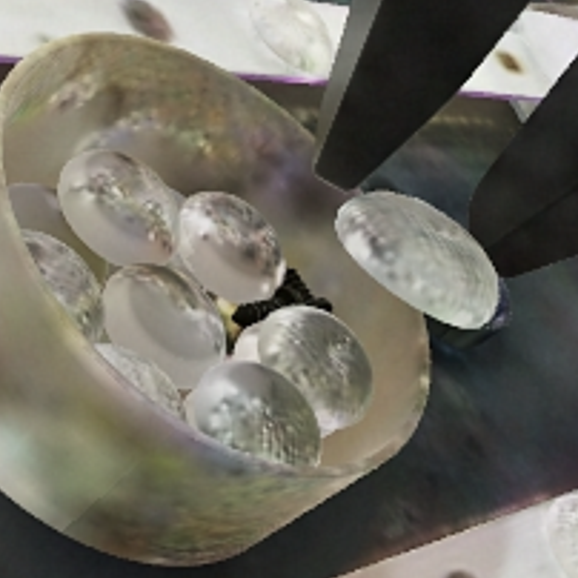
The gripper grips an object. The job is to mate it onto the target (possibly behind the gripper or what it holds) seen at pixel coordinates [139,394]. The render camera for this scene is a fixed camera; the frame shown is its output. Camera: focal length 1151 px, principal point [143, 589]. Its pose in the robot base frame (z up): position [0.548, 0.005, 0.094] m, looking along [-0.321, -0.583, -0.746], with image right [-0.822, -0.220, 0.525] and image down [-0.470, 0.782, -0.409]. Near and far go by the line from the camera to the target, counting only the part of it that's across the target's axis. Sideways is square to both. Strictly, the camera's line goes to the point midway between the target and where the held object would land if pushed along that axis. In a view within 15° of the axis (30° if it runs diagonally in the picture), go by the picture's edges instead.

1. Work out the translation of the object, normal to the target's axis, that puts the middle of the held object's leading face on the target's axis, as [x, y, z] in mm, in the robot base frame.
[9.9, 1.2, 0.0]

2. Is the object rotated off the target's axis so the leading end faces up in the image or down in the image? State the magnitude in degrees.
Down, 12.0°

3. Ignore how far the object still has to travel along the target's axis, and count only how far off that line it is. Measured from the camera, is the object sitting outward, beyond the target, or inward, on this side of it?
Outward

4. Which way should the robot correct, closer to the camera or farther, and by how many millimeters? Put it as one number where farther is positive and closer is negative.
-4.7 mm

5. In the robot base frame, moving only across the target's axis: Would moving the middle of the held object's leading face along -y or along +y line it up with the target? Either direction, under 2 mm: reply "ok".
ok

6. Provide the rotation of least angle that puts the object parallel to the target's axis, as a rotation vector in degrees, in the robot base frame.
[-16, -7, 0]

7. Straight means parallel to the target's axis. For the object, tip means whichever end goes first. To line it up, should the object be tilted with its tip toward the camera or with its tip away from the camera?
Tilt it 12.4° with its tip away from the camera.

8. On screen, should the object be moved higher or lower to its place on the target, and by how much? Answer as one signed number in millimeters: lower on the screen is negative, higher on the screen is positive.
+8.8 mm

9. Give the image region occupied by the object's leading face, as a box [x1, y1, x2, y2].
[332, 213, 487, 330]

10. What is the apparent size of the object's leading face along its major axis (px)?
186 px

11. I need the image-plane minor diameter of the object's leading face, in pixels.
56 px

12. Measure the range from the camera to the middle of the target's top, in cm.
11.6 cm

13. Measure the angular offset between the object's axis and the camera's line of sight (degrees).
73.5°

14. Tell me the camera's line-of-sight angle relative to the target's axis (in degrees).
48.0°

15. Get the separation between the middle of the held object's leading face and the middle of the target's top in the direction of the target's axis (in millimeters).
28.0 mm

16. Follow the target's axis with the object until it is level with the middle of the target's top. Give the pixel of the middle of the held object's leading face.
[221, 437]

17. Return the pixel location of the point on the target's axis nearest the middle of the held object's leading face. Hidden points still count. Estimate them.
[318, 211]
